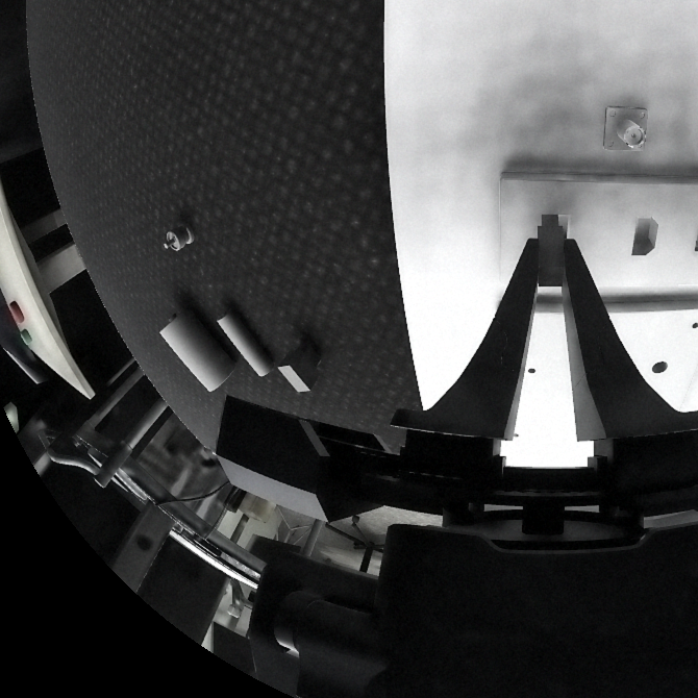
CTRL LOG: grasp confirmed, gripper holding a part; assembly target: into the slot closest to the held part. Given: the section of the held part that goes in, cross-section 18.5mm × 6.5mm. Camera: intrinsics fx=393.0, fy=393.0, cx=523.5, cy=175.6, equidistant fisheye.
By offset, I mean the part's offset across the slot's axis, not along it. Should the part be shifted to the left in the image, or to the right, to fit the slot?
It should be shifted to the right.
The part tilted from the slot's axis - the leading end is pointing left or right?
right
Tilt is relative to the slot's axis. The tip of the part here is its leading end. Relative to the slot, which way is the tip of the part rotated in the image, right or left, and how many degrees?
Right, 2 degrees
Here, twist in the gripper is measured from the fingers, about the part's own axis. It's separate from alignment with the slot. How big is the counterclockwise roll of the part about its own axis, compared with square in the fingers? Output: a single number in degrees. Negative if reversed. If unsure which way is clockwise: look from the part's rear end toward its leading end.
+2
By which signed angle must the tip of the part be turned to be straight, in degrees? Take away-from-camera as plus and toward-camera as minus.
+12°
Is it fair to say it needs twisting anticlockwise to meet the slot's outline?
No
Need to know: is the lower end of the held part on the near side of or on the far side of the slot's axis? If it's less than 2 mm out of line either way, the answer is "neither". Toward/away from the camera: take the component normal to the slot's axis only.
near side
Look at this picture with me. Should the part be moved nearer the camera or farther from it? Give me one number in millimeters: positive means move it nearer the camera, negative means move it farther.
-5 mm
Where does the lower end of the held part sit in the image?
(549, 233)
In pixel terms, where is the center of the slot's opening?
(560, 236)
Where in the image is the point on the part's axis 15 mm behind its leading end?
(550, 257)
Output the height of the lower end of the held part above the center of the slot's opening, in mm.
6
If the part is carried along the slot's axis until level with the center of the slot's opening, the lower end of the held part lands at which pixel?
(549, 227)
